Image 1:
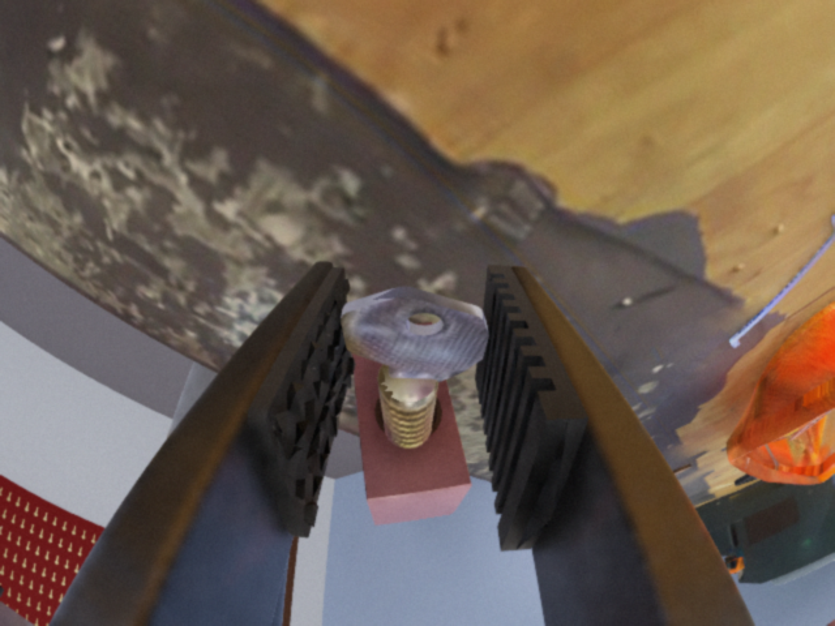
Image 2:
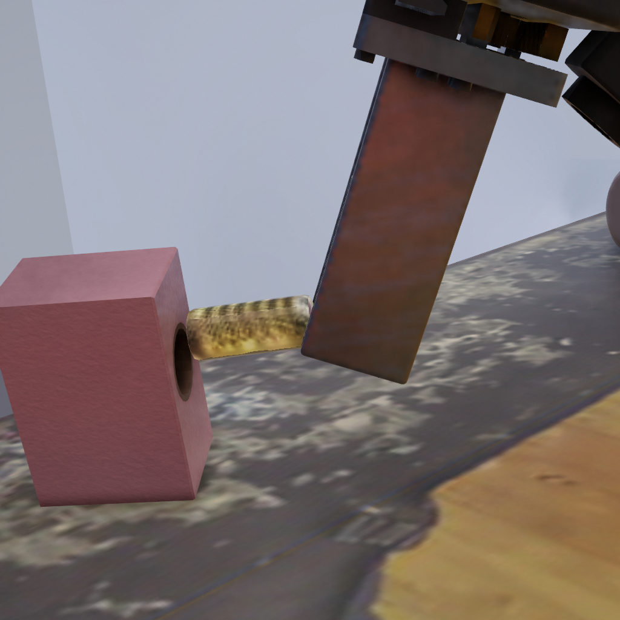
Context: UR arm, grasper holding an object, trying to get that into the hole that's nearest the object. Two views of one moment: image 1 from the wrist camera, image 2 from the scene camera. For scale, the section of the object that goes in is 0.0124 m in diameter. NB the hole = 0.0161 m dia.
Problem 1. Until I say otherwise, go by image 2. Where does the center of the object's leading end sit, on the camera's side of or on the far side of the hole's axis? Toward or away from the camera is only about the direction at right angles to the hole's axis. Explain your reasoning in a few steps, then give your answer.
Image 2: leading end at (191, 335), hole at (183, 362)
Image 1: leading end at (407, 428), hole at (408, 411)
Let g be the gap along the axis, d the offset away from image 2's camera, and s the offset downward in image 2
s ≈ -6.1 mm
In image 2 it looks 2.2 mm out along the axis: 0.97 g + 0.25 d = 2.2
In image 1 it looks 0.1 mm across the axis (right is positive): -0.96 d + 0.29 s = 0.1
Solving: g = 2.8 mm, d = -1.9 mm
Answer: camera's side

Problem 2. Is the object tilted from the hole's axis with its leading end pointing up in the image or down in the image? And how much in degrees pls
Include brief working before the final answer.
Leading end at (191, 335)
20 mm back along its center line: (274, 324)
If it were straight, that would be at (274, 330)
The difference has a component of 5.4 px up in the image
At about 4.29 px/mm, that's 5.4 / 4.29 = 1.3 mm
Its back end leans asin(1.3 / 20) = 4° that way, so its leading end points down in the image
Answer: down, 4 degrees
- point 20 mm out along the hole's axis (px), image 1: (410, 372)
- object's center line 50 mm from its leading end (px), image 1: (408, 309)
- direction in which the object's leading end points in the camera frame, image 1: [-0.02, 0.61, 0.79]
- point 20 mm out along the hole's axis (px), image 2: (266, 356)
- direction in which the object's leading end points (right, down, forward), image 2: [-0.98, 0.13, 0.12]
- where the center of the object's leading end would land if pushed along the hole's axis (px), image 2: (179, 336)
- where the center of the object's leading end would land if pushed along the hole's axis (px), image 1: (407, 432)
